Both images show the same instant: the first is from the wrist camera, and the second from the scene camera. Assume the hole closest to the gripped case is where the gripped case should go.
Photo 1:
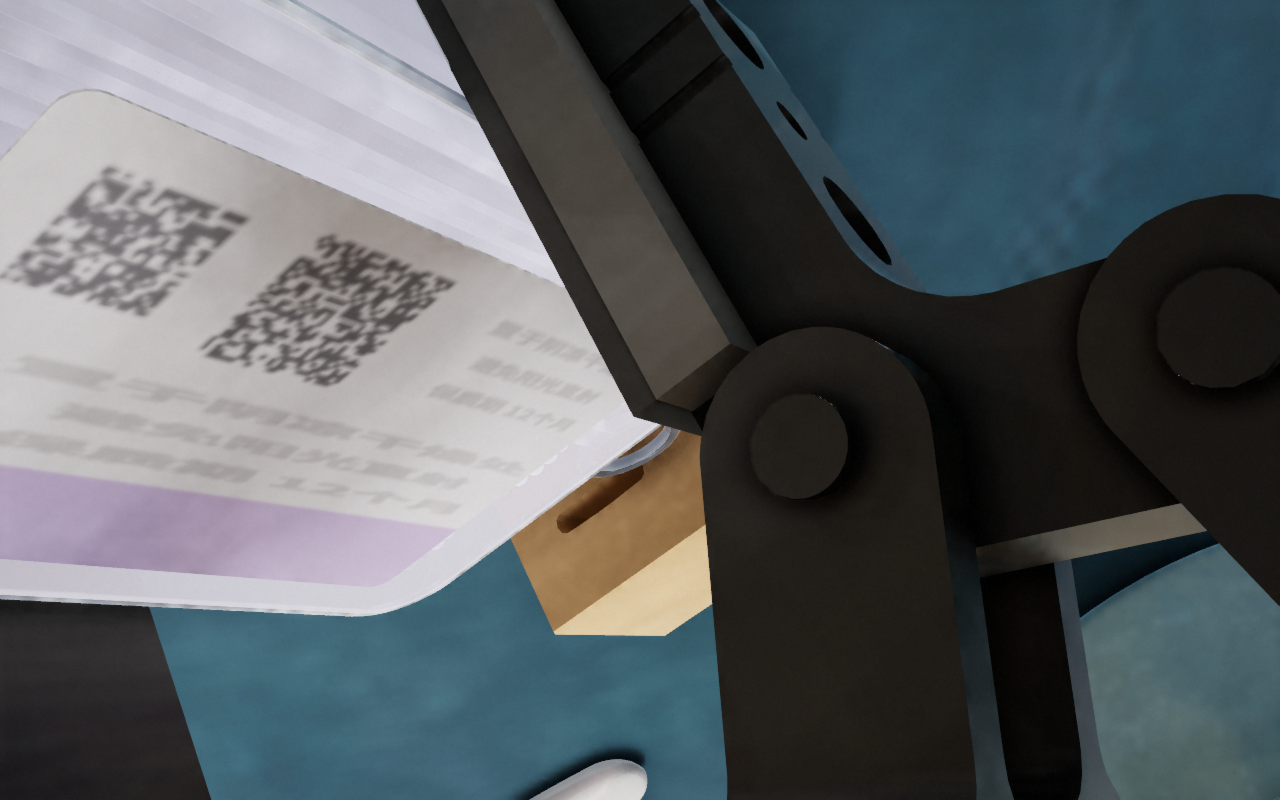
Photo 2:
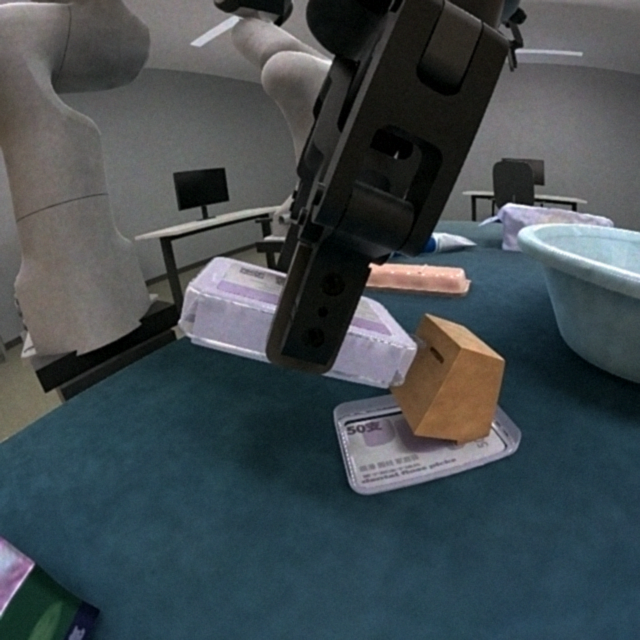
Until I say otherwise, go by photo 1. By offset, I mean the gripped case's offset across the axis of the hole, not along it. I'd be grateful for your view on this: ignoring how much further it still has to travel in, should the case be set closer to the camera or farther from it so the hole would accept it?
farther

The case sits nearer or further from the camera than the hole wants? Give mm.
Nearer, 7.6 mm.

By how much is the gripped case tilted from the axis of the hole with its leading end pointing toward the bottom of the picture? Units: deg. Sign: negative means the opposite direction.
1

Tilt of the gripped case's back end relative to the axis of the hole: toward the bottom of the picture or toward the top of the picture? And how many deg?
1 degree up

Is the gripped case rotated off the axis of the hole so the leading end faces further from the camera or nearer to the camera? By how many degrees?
0 degrees

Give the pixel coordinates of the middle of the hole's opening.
[599, 497]

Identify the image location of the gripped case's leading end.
[658, 449]

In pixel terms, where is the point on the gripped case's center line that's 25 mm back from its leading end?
[530, 414]

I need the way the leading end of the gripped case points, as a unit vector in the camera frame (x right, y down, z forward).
[0.51, 0.17, 0.84]

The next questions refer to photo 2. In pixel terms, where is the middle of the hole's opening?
[436, 354]

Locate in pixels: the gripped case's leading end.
[424, 343]

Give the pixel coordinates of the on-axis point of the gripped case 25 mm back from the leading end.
[377, 330]

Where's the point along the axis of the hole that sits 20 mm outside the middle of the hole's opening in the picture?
[398, 344]

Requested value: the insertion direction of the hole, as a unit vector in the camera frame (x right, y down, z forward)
[0.94, 0.26, 0.23]

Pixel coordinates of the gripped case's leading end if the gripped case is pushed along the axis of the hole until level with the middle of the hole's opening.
[427, 344]

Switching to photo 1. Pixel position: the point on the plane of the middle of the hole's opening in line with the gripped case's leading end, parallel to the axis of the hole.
[665, 451]
